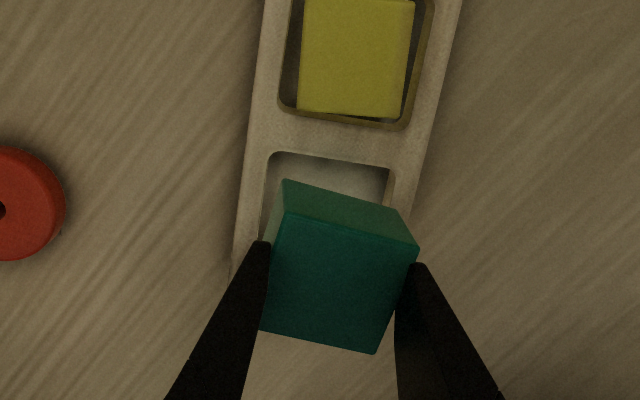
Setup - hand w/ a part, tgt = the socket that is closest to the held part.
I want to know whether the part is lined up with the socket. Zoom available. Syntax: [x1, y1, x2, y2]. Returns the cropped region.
[180, 50, 470, 340]
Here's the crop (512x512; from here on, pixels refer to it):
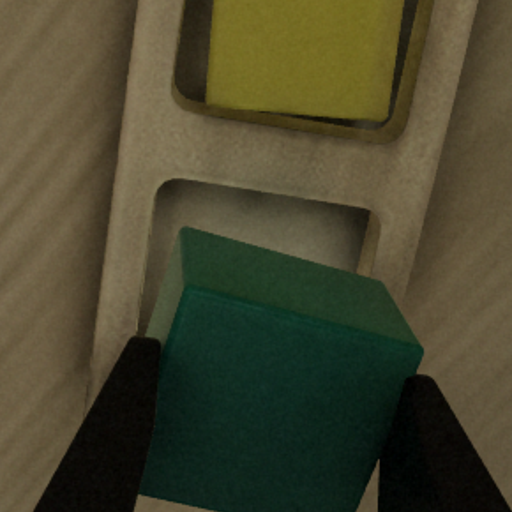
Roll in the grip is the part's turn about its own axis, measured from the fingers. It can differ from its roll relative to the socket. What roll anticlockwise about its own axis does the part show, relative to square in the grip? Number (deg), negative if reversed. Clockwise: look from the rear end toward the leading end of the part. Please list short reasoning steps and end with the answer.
Across its leading end, its midline runs from [150, 315] to [350, 367]
Square in the fingers, that would run from [147, 328] to [354, 355]
So it's rolled about 8° clockwise
Final answer: -8
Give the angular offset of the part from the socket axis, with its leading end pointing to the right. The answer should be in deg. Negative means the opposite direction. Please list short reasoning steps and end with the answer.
Leading end at [252, 342]
20 mm back along its center line: [267, 405]
If it were straight, that would be at [257, 400]
The difference has a component of 9.0 px to the right
At about 7.21 px/mm, that's 9.0 / 7.21 = 1.2 mm
Its rear end leans asin(1.2 / 20) = 3° that way, so its leading end points to the left
Final answer: -3
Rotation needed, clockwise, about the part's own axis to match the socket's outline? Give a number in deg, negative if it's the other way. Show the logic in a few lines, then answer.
Across its leading end, its midline runs from [150, 315] to [350, 367]
Matched to the socket, that would run from [147, 329] to [354, 354]
So it's rolled about 8° clockwise
Final answer: -8
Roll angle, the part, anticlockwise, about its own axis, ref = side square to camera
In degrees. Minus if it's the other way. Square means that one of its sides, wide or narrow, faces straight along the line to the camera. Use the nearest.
-30
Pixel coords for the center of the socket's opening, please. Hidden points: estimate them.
[252, 298]
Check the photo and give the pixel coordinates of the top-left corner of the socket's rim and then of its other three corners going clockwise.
[157, 174], [385, 211], [339, 411], [126, 380]
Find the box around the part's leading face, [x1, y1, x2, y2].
[122, 222, 385, 449]
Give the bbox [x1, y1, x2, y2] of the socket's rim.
[126, 174, 385, 411]
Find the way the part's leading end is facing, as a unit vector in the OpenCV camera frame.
[-0.09, -0.36, 0.93]
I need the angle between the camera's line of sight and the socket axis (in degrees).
21°
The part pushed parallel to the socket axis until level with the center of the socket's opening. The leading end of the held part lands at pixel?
[249, 298]
